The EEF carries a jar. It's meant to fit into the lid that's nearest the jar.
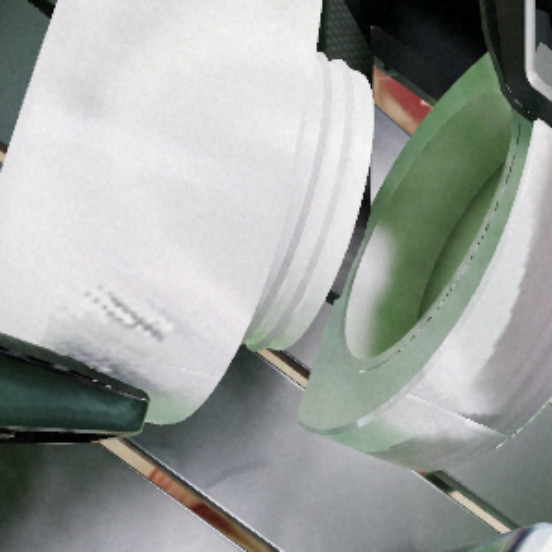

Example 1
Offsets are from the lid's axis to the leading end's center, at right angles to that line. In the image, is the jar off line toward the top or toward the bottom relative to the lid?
Toward the bottom
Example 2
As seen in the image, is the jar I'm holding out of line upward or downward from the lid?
downward
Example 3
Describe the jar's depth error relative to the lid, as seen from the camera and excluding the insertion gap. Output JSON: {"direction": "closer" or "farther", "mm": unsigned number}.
{"direction": "farther", "mm": 2.1}
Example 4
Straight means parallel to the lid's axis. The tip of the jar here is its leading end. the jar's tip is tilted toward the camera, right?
no
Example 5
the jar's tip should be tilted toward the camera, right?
yes
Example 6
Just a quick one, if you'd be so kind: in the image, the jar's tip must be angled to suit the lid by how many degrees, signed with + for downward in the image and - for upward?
+11.3°
